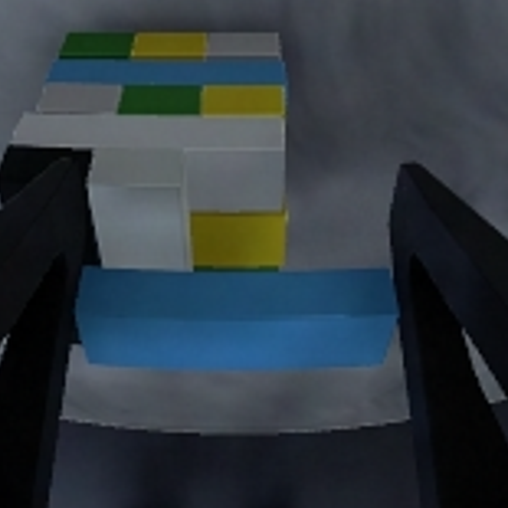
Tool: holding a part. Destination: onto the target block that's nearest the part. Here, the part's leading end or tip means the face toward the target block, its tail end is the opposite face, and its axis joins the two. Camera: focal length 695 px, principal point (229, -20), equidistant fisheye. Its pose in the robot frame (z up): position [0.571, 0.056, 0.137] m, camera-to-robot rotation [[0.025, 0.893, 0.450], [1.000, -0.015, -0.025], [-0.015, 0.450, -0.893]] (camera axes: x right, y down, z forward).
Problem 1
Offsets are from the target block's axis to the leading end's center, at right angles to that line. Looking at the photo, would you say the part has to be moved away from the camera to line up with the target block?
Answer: Yes

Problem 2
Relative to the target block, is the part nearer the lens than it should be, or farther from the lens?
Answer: Nearer

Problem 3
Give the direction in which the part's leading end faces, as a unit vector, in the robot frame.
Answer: [0.00, -0.01, -1.00]

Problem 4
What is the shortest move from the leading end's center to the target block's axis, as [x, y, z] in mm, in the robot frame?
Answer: [8.1, 0.2, 0.0]

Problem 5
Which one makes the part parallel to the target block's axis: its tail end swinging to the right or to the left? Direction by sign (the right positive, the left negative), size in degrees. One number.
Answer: -0.7

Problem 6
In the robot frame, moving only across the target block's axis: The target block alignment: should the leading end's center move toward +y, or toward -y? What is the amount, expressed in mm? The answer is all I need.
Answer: 0 mm

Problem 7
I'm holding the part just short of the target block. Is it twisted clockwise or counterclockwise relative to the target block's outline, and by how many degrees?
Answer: Clockwise, 1.7 degrees.

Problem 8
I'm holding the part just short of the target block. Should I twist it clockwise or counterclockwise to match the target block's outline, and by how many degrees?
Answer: Counterclockwise, 1.7 degrees.

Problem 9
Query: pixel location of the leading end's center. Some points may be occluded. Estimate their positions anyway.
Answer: (236, 298)

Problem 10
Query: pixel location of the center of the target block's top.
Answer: (238, 242)

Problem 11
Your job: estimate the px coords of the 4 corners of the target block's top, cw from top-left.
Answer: (187, 214), (288, 213), (285, 268), (192, 268)

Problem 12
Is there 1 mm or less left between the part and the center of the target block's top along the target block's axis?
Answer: no

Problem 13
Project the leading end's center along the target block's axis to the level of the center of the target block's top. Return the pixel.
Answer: (237, 215)

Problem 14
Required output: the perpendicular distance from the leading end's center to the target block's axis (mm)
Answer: 8 mm
